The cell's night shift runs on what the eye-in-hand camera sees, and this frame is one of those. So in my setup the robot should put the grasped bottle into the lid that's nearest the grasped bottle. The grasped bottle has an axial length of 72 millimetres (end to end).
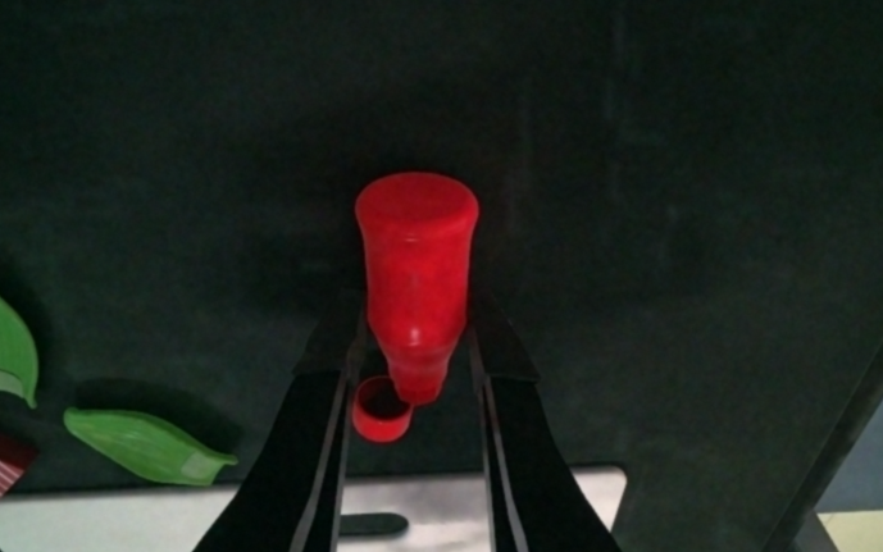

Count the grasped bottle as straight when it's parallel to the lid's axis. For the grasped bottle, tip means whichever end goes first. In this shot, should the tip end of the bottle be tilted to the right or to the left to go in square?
It should be tilted to the left.
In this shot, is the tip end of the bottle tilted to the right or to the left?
It's tilted to the right.
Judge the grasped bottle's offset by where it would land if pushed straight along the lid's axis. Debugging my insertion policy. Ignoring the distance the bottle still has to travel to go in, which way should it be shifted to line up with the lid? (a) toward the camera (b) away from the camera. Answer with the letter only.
a
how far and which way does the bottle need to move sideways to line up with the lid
10 mm left
